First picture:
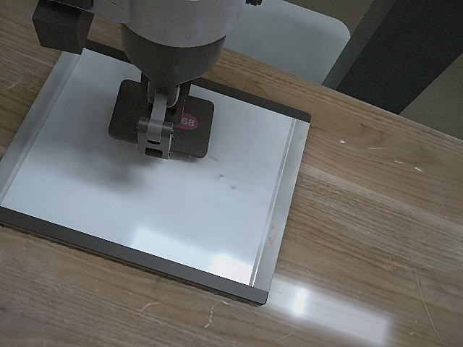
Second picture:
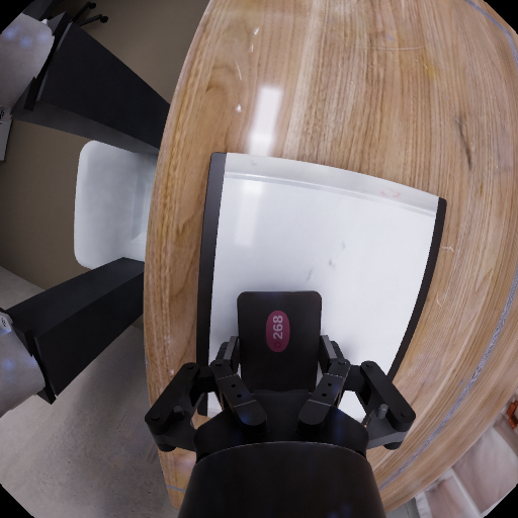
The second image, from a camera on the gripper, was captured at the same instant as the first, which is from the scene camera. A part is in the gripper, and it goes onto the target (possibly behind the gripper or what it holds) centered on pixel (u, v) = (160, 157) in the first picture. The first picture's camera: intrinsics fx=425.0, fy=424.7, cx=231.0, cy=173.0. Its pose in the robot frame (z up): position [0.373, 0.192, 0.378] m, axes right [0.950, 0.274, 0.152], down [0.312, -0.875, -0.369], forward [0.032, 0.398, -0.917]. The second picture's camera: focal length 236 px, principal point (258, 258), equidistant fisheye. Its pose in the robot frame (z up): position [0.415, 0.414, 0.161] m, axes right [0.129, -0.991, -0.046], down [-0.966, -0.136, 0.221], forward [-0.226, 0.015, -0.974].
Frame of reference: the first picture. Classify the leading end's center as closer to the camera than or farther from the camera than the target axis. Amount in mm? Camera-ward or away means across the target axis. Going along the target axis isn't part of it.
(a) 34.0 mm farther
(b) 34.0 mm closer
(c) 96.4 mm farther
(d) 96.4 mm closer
a
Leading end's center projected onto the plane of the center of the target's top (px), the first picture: (163, 127)
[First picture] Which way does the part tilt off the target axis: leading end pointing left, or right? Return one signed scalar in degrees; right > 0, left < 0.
-7
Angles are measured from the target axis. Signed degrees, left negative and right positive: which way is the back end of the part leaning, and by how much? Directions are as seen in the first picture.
+7°
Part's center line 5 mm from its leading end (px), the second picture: (279, 349)
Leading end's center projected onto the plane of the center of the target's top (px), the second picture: (278, 337)
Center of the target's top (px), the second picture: (316, 332)
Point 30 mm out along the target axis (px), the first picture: (160, 144)
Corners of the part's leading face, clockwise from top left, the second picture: (237, 291), (320, 289), (314, 391), (242, 391)
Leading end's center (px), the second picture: (279, 346)
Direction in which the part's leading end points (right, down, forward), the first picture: [-0.28, 0.35, 0.89]
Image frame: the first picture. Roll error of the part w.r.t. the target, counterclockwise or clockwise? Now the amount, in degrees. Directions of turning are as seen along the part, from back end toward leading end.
9° counterclockwise
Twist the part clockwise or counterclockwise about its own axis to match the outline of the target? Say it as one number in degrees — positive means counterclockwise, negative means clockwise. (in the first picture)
-9
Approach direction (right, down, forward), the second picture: [0.05, -0.22, 0.97]
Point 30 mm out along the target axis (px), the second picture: (322, 351)
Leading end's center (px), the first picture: (163, 120)
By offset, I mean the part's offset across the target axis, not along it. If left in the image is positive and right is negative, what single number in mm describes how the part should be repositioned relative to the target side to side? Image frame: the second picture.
-34.0 mm
